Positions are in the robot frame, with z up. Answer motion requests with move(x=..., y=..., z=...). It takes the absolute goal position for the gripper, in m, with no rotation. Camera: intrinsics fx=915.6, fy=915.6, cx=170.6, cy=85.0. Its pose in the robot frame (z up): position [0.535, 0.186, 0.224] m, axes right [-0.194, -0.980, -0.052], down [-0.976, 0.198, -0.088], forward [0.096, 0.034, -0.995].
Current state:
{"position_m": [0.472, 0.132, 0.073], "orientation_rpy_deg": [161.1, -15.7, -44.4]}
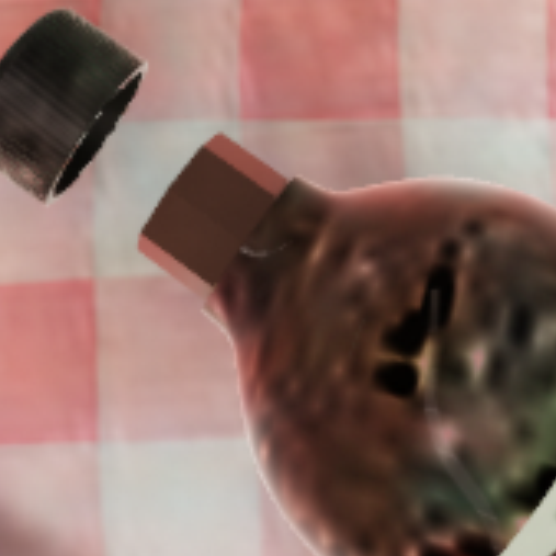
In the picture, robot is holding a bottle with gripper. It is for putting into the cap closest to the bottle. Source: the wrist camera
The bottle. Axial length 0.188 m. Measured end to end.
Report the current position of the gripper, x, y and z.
[0.472, 0.132, 0.073]

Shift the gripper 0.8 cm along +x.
move(x=0.480, y=0.132, z=0.073)

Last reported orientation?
[161.1, -15.7, -44.4]
